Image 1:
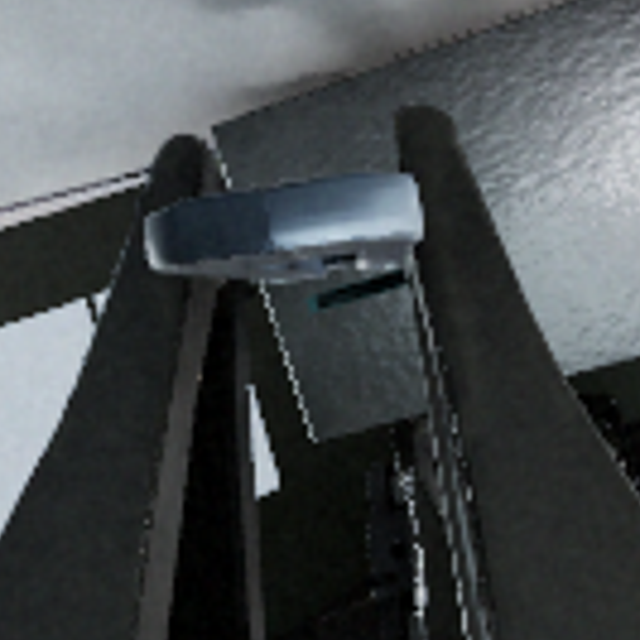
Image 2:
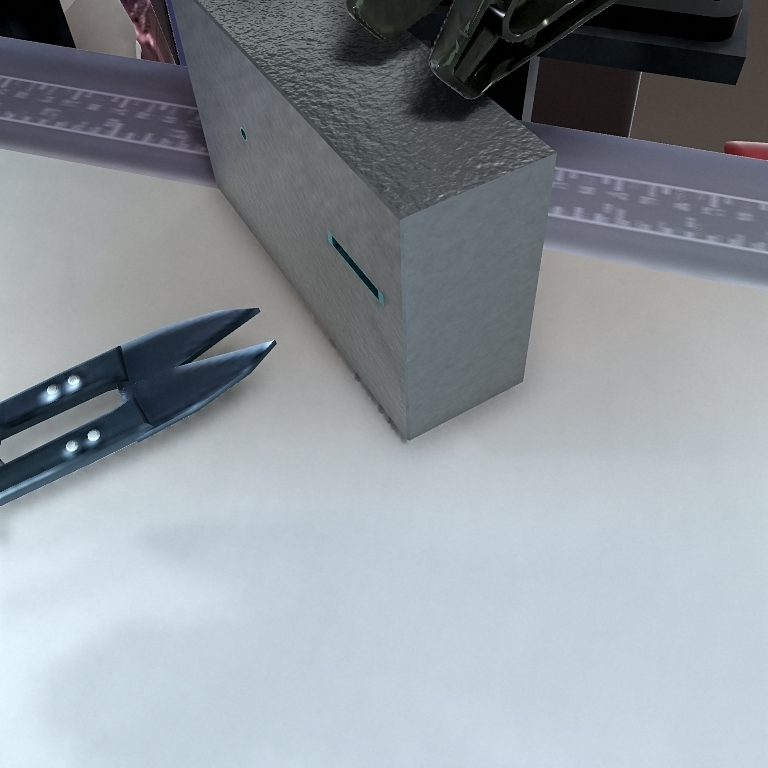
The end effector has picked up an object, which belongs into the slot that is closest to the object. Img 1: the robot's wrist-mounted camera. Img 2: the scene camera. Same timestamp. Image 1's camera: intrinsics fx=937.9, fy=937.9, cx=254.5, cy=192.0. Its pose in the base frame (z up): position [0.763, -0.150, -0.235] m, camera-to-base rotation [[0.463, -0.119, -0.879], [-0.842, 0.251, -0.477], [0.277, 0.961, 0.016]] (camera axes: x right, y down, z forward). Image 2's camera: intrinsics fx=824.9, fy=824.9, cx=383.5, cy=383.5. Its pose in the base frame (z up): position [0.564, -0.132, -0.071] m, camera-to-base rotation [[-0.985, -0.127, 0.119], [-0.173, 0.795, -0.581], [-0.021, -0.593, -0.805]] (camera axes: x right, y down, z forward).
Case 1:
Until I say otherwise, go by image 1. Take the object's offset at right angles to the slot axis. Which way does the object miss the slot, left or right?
left
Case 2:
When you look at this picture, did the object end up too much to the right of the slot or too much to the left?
left
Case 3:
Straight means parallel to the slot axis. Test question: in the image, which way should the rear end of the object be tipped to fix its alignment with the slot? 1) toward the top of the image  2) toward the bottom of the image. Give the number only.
2
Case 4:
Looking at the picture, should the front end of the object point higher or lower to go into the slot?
higher
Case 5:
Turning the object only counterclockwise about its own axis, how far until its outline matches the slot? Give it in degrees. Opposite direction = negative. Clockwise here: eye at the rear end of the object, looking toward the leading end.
9
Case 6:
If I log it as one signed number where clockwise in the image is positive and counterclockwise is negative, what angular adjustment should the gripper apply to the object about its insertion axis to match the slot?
-9°
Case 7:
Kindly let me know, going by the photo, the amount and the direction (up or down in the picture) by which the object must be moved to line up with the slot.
Down, 8.7 mm
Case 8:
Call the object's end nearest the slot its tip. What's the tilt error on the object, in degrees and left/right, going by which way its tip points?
3° left
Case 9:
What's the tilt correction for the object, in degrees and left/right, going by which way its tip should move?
3° right
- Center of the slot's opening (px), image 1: [364, 288]
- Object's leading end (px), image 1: [351, 263]
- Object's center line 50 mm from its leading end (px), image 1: [333, 253]
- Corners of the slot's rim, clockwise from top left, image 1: [315, 296], [410, 267], [415, 281], [319, 309]
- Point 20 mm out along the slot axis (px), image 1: [356, 307]
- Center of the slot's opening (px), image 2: [354, 266]
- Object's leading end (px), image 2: [267, 325]
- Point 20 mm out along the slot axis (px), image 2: [275, 301]
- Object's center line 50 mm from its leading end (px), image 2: [64, 424]
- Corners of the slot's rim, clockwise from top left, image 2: [331, 235], [378, 290], [378, 300], [332, 245]
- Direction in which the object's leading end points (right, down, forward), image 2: [0.89, -0.45, 0.11]
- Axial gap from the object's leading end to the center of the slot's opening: 22.3 mm
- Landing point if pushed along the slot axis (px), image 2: [352, 287]
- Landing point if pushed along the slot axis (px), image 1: [361, 248]
